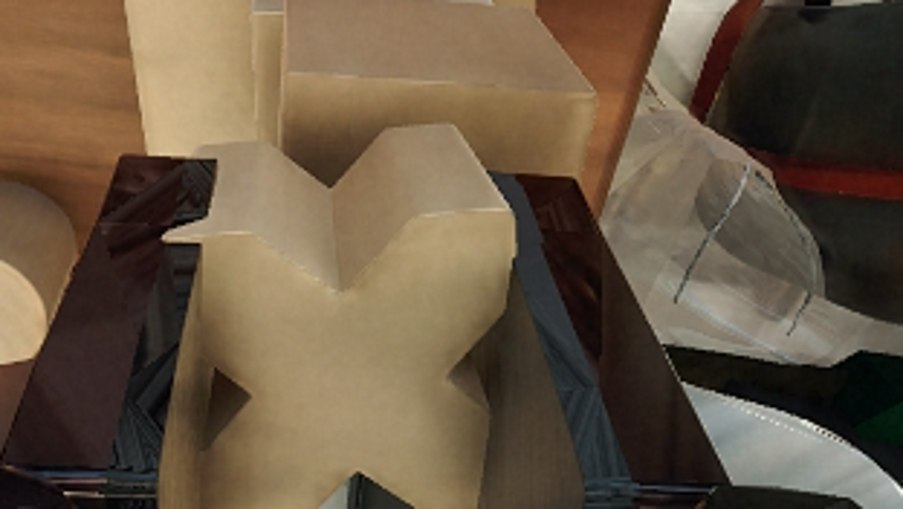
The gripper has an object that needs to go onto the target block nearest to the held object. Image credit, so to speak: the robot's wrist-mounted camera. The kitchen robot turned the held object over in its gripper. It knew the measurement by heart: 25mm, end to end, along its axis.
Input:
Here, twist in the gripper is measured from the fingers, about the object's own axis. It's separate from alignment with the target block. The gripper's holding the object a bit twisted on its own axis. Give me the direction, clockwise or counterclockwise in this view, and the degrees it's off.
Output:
Counterclockwise, 9°

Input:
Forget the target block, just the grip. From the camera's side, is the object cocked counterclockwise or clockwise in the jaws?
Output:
counterclockwise

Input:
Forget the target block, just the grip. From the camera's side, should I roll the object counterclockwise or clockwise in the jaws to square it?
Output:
clockwise

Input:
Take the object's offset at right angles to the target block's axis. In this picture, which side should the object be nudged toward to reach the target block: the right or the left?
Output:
It should be nudged toward the right.

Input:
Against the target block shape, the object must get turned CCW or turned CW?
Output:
CW

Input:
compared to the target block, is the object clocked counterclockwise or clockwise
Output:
counterclockwise

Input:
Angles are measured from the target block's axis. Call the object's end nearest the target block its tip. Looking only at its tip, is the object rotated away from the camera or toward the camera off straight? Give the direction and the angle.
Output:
Away from the camera, 9°

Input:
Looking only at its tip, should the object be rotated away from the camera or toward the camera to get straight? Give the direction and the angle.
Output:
Toward the camera, 9°
